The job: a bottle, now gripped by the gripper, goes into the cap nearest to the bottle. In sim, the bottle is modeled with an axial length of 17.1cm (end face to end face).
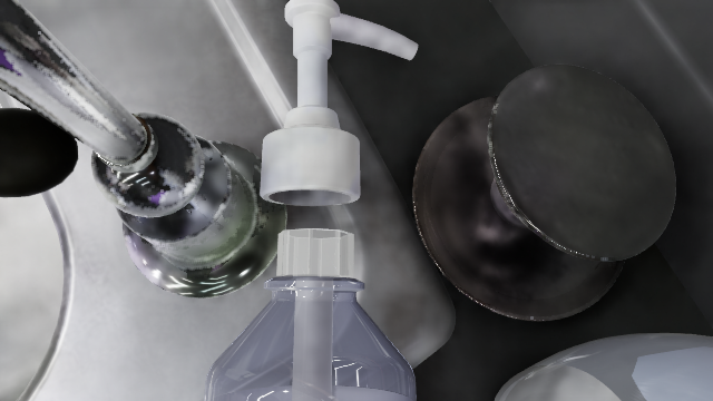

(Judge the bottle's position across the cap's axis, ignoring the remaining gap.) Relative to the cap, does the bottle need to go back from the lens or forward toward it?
Forward toward the lens, 2.9 mm.
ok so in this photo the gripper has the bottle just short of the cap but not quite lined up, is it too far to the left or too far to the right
too far to the right
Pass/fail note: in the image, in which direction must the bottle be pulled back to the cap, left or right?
Left
